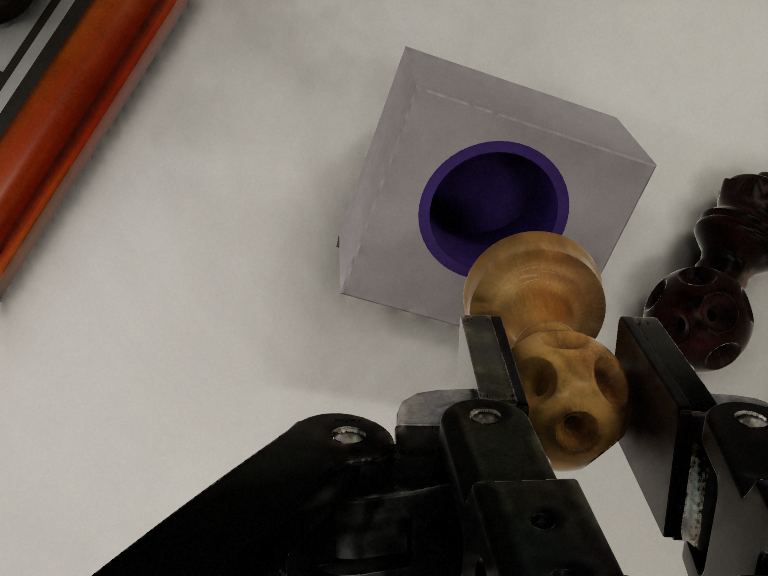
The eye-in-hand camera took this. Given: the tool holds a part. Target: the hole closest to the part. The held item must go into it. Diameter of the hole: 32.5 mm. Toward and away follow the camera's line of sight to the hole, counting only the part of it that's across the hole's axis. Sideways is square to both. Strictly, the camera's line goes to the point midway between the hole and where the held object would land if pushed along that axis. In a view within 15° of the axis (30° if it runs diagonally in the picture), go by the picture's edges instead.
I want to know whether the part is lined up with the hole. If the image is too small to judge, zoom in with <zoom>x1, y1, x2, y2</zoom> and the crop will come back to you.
<zoom>300, 40, 740, 480</zoom>
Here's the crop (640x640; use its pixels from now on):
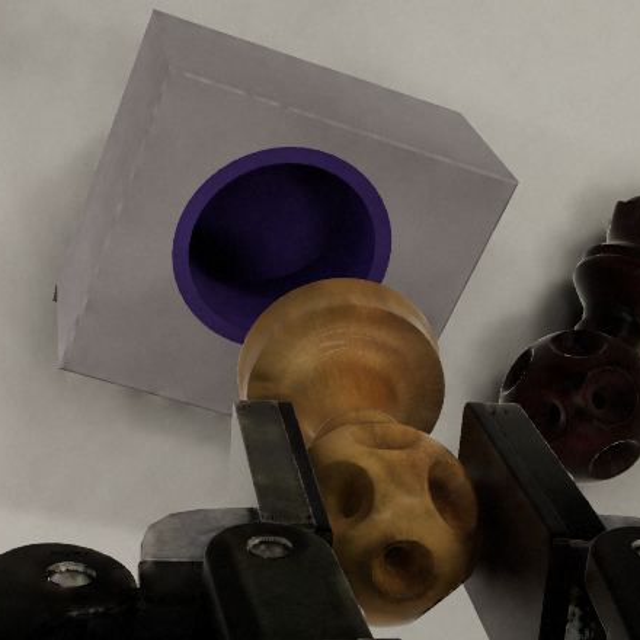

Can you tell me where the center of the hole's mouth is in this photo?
(282, 251)

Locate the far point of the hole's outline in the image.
(311, 328)

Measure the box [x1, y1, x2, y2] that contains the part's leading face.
[237, 276, 437, 455]

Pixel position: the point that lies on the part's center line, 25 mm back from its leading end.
(361, 448)

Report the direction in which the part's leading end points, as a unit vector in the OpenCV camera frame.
[0.01, -0.42, 0.91]

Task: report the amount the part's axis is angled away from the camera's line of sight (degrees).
27

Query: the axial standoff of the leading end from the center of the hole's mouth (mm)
36

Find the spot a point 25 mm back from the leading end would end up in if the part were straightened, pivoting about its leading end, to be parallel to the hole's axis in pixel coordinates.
(371, 458)

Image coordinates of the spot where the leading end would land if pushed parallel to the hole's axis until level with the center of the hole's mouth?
(298, 269)

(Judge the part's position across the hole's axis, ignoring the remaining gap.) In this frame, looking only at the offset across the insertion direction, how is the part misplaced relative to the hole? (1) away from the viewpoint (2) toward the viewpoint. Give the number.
1

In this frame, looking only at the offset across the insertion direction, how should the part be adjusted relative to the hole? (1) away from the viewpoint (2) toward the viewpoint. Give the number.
2

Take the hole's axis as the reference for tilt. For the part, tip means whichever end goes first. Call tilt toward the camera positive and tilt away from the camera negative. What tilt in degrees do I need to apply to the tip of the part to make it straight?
+5°

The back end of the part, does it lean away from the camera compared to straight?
No
